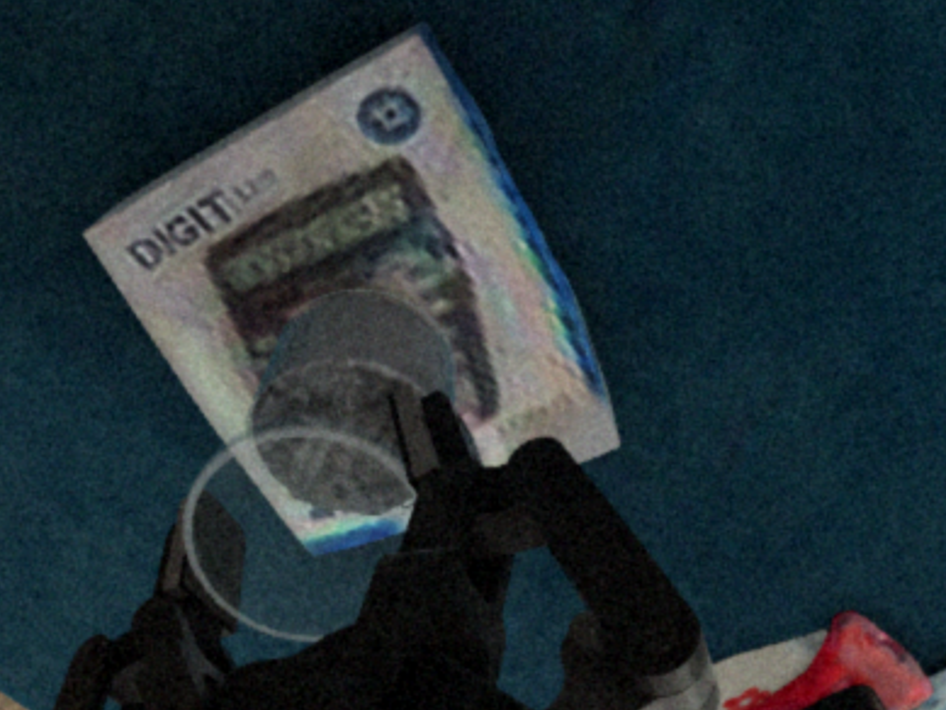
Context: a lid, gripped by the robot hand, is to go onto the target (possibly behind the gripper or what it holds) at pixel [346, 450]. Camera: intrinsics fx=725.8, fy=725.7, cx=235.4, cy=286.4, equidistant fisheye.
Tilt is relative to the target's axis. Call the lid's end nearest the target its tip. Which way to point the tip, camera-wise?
Toward the camera.
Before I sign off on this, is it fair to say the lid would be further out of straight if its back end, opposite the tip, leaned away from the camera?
No
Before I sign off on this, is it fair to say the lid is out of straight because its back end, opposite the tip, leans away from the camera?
No
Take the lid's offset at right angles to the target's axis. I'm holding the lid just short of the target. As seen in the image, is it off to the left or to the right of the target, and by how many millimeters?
To the left, 4 mm
